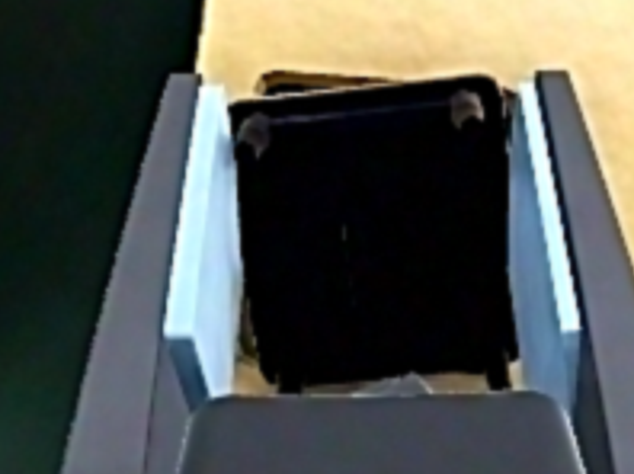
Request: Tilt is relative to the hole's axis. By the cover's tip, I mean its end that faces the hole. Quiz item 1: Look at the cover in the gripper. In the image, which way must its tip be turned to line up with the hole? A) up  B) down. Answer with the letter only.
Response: B
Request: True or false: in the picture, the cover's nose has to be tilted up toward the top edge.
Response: False
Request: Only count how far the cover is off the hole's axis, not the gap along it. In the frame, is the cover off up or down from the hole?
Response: down
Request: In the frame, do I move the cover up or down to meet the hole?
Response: up
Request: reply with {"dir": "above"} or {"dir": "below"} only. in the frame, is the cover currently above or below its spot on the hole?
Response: {"dir": "below"}
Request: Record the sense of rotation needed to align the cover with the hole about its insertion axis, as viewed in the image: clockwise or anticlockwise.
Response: clockwise
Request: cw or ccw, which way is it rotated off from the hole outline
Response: ccw
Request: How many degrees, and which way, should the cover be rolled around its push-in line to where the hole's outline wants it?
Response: 11° clockwise.
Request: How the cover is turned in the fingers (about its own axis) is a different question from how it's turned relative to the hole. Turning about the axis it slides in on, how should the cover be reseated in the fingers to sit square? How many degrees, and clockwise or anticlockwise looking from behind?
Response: 6 degrees clockwise
